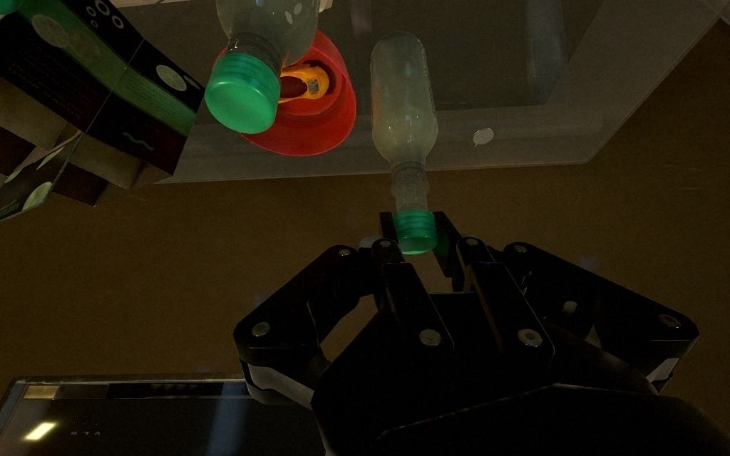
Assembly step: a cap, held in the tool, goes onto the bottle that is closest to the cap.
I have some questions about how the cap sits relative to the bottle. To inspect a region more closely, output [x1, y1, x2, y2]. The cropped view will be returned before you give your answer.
[360, 150, 460, 250]
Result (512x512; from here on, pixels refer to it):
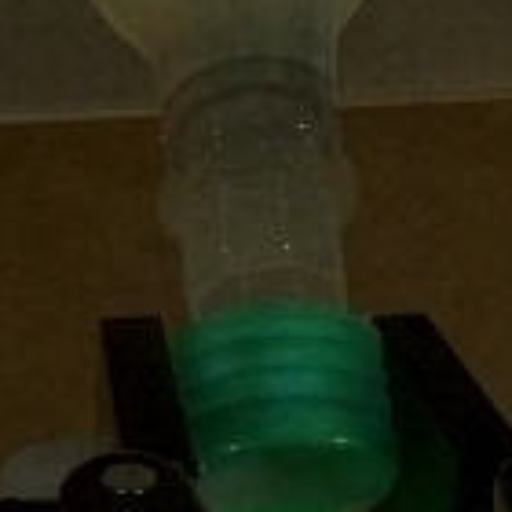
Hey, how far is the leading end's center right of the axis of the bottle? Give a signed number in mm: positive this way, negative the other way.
-0.8
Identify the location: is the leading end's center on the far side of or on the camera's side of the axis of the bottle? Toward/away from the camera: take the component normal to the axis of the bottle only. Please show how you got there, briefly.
Leading end at (266, 355), bottle at (268, 306)
Gap along the axis ≈ 13.0 mm
Pushed straight on, it lands at (257, 259)
Its miss has a component of 47.8 px towards the camera
Scale that way ≈ 4.5 px/mm
Offset = 47.8 / 4.5 = 10.6 mm
=> Camera's side
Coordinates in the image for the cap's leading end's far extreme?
(271, 405)
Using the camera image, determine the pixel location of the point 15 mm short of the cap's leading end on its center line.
(280, 477)
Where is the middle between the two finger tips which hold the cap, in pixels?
(259, 389)
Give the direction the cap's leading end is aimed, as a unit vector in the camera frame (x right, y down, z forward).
[-0.03, -0.89, 0.45]
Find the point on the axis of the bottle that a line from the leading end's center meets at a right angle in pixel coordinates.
(277, 399)
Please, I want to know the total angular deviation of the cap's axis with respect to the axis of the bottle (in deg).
2°
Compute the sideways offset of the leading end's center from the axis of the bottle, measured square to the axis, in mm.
10.7 mm
